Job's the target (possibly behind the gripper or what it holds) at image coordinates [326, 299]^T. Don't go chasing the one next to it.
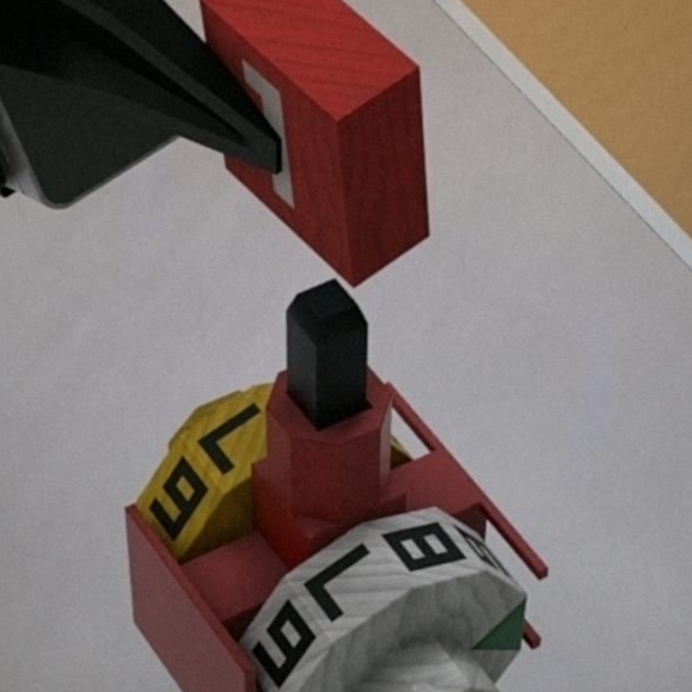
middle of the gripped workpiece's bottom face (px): [326, 202]
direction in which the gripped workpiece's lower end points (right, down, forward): [0.08, 0.56, 0.82]
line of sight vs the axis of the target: 45°
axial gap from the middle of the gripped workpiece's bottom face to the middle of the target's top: 15.1 mm
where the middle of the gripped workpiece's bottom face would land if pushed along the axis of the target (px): [325, 258]
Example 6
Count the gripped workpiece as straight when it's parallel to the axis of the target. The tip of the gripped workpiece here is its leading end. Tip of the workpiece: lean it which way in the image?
Left
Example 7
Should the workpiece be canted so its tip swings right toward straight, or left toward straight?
Left
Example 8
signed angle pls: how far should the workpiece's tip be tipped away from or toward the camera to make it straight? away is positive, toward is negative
-8°
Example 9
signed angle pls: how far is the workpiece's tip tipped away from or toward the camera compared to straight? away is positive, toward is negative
+8°
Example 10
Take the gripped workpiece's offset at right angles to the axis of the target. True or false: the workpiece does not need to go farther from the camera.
True
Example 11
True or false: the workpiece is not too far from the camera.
False
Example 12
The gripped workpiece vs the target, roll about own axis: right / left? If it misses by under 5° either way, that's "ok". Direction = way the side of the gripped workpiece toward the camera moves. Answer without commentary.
right
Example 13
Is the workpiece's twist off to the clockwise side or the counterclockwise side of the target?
counterclockwise
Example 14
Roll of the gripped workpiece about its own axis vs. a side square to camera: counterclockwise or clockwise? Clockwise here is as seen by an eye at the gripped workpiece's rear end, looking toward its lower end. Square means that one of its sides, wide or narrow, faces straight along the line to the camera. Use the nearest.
counterclockwise
